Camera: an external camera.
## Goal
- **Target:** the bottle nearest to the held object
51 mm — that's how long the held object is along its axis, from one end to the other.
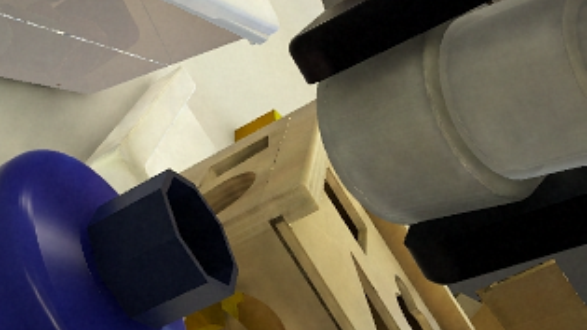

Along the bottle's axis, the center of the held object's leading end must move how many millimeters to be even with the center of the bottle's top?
31 mm
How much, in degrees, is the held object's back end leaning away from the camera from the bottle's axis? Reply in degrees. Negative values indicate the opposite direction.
-30
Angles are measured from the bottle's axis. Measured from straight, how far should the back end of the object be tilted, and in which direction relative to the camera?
30°, away from the camera
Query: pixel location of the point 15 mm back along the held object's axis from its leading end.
(481, 100)
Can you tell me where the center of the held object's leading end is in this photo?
(385, 130)
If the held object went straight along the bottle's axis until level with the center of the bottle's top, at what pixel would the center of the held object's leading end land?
(201, 223)
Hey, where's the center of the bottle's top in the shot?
(200, 229)
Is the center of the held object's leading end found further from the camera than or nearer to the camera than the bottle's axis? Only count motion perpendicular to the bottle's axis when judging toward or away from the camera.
further
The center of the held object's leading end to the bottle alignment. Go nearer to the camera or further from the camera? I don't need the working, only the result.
nearer
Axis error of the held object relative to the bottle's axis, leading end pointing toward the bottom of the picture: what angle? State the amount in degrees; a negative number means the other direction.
-8
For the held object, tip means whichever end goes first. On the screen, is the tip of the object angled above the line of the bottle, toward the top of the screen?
Yes
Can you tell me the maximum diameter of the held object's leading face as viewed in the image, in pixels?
193 px
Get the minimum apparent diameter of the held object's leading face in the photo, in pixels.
122 px
